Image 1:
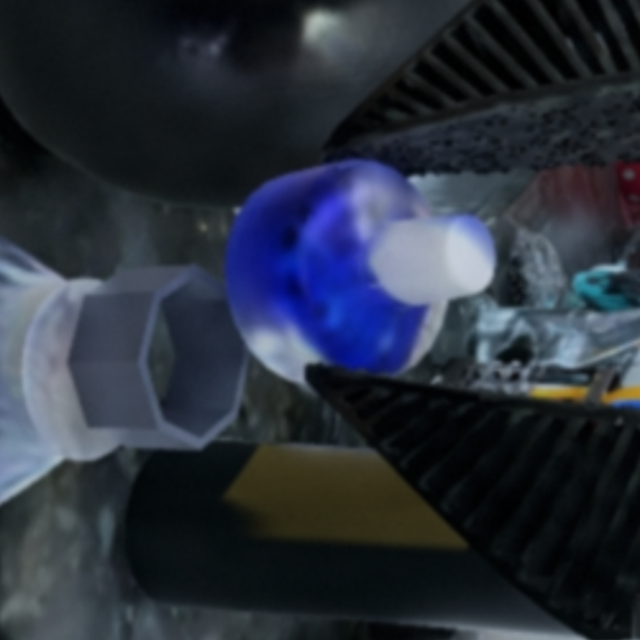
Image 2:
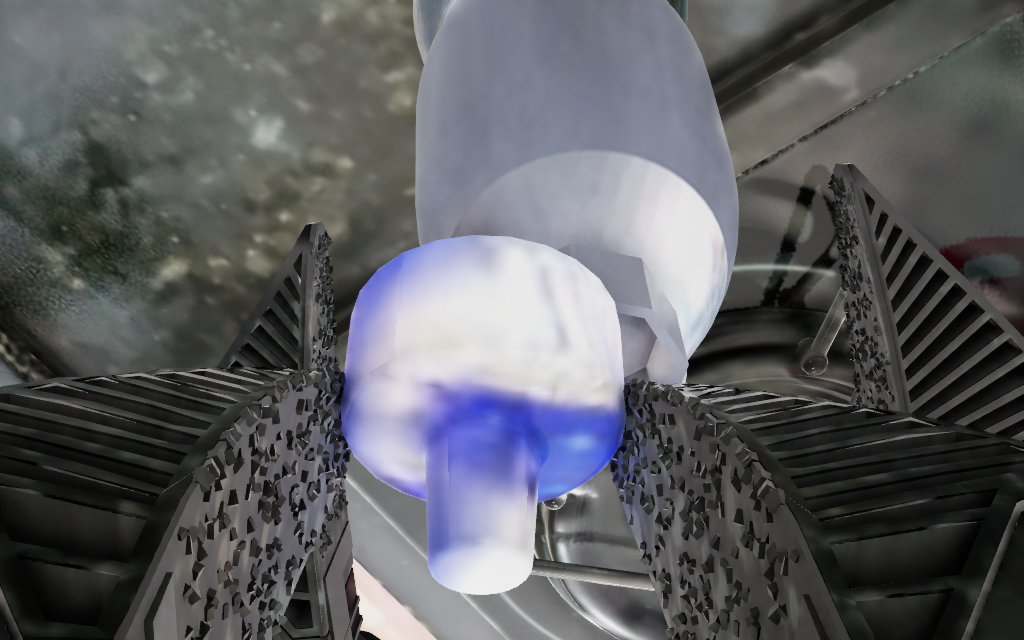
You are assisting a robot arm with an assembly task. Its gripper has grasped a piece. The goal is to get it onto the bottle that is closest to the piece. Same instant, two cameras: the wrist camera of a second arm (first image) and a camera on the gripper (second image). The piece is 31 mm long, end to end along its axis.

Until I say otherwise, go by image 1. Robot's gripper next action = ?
Swing the piece's tail end 4° down in the image and 15° farther from the camera, pivoting on its leading end. Shift the piece 10.3 mm down in the image and 14.8 mm closer to the camera. Then slide it straight on.
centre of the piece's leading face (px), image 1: (304,279)
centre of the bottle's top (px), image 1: (198,357)
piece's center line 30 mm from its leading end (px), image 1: (467,254)
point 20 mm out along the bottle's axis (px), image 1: (326,355)
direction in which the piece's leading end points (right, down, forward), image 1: [-0.74, 0.10, 0.66]
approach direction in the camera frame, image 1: [-0.89, 0.04, 0.45]
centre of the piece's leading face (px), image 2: (485,327)
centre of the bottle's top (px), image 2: (588,378)
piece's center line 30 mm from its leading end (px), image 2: (480,562)
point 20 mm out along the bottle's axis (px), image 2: (601,485)
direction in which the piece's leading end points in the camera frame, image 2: [0.00, -0.75, 0.66]
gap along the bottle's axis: 8.0 mm
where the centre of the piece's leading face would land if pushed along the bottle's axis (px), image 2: (485,290)
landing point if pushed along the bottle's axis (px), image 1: (257,281)

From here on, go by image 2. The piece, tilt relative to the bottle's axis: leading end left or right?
right

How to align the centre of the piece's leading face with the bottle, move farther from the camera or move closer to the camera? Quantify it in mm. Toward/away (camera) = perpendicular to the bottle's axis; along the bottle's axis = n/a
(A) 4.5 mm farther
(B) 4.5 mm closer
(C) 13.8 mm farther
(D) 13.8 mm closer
C

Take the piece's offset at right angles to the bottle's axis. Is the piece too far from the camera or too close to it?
Too close to the camera, by 13.8 mm.
